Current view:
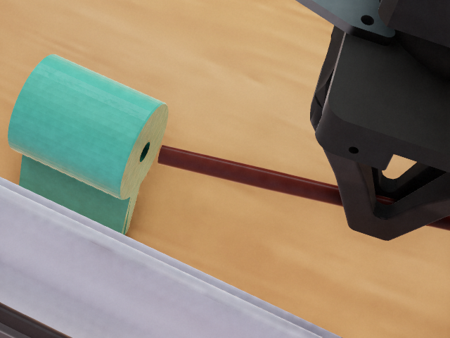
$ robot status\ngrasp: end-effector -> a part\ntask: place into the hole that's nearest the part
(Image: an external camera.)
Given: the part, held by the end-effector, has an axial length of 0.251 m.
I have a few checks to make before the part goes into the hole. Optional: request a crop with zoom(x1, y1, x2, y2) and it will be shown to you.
zoom(90, 100, 240, 250)
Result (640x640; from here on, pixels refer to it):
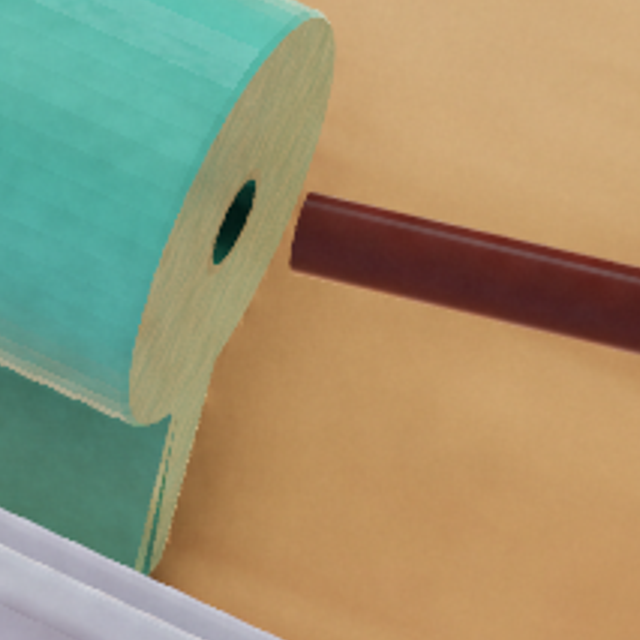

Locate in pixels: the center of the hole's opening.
[234, 221]

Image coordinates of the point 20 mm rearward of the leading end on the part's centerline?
[551, 290]

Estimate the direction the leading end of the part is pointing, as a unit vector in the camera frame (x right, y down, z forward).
[-0.97, -0.22, 0.12]

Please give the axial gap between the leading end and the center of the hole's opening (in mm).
6.0 mm

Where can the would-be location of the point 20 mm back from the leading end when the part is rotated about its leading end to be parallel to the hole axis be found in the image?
[533, 337]

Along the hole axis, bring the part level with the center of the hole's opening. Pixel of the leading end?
[232, 201]

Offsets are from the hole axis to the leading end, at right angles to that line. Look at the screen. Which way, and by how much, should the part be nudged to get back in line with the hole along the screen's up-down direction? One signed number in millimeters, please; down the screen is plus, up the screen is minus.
+1.4 mm

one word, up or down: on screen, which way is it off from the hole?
up

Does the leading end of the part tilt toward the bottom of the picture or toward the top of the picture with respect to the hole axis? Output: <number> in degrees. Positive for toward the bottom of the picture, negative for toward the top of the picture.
11.0

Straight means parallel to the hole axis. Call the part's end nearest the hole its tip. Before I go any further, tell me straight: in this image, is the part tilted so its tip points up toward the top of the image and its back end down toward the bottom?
No

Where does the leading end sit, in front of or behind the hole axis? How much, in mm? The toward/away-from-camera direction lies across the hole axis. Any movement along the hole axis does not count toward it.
in front, 3.3 mm

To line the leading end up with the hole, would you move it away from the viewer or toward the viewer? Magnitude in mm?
away, 3.3 mm

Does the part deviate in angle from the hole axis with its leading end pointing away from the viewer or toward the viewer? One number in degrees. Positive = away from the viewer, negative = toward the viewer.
-2.1

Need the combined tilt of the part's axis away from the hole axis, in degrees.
11.2°
